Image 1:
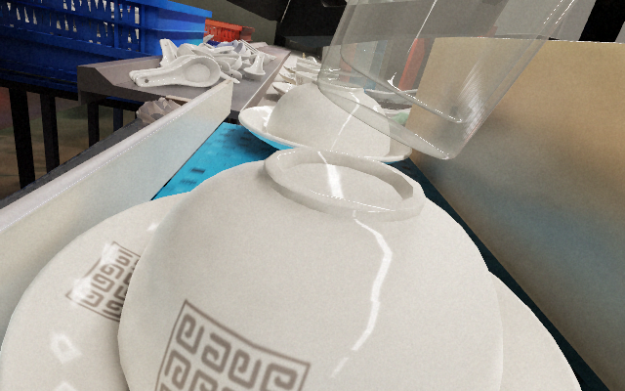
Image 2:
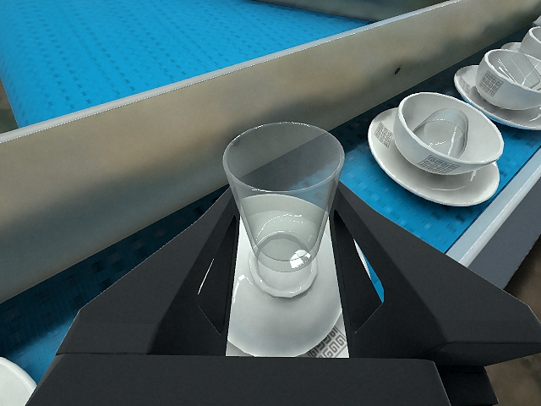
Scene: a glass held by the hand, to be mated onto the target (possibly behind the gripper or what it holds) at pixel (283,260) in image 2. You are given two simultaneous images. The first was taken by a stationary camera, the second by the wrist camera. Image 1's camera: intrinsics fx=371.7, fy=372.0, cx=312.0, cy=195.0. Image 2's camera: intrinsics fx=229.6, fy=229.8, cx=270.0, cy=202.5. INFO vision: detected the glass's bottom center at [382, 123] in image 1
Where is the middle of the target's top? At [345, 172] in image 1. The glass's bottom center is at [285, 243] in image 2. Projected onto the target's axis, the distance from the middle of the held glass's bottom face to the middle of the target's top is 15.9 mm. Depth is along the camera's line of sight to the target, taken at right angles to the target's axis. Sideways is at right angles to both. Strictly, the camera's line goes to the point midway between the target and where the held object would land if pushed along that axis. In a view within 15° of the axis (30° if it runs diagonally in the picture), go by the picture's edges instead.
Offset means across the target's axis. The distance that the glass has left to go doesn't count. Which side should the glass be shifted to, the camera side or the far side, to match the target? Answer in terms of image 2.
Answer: The camera side, 5 mm.
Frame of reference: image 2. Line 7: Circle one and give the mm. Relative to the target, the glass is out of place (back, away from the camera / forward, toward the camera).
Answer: Back, away from the camera, 5 mm
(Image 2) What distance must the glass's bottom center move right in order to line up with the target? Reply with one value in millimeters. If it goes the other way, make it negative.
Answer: 4
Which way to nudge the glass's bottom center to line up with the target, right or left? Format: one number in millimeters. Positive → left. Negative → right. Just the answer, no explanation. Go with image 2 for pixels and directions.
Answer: -4
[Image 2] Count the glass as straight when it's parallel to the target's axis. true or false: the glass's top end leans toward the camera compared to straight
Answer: false
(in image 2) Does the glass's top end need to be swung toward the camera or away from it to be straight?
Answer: The top end needs to be swung toward the camera.
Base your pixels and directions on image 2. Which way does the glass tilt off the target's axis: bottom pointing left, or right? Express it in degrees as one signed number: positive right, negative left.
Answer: 13
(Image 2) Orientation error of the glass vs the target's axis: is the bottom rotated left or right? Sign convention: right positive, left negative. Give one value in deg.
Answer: 13
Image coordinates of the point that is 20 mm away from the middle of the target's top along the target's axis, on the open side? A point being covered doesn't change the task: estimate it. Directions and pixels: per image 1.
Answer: [362, 101]
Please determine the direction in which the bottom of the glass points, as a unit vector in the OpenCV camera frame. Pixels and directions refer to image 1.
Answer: [-0.45, 0.82, 0.35]
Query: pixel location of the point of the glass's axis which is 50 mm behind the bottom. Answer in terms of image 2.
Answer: [283, 182]
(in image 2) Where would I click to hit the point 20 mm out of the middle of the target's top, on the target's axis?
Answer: [288, 251]
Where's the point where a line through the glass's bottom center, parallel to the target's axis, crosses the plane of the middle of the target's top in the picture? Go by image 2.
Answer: [281, 251]
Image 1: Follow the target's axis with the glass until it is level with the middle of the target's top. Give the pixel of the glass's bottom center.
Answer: [366, 179]
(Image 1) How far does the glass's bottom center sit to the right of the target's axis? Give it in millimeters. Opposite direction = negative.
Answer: 6
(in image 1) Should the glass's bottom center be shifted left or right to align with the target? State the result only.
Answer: Left
